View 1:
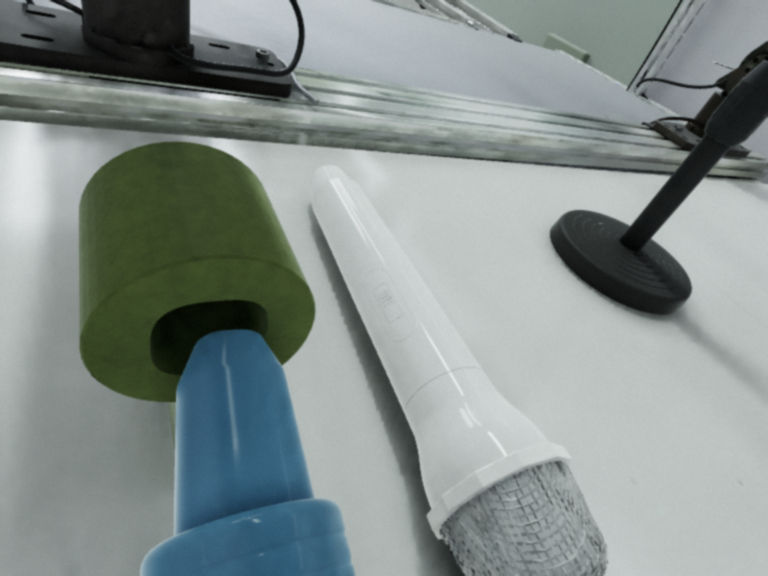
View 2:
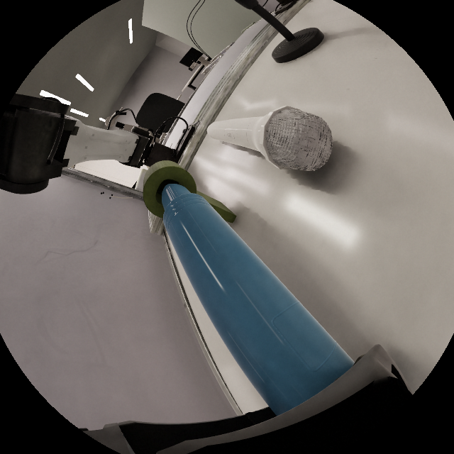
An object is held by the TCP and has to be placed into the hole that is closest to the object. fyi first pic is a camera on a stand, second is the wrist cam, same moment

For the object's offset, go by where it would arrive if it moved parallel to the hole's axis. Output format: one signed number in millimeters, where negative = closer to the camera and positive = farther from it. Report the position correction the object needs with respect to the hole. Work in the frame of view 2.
1.9
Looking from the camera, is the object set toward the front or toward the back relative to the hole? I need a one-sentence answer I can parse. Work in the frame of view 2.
It is set toward the front.
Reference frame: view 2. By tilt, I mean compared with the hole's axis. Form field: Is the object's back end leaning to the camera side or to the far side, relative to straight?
The back end leans 10.7° to the far side.
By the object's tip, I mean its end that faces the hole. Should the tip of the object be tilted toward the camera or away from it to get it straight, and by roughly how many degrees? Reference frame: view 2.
Away from the camera, 10.7°
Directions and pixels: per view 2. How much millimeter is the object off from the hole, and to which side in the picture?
1.9 mm to the right
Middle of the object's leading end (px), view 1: (227, 348)
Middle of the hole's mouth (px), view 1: (212, 339)
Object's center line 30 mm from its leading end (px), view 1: (243, 495)
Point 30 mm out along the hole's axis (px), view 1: (243, 469)
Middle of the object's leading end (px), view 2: (172, 192)
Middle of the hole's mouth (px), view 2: (170, 193)
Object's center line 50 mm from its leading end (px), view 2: (193, 227)
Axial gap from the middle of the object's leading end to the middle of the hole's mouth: 3.3 mm
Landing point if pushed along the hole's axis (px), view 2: (171, 190)
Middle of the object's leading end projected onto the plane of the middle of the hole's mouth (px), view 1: (224, 337)
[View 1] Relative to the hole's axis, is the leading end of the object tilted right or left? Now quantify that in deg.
Right, 7.0°
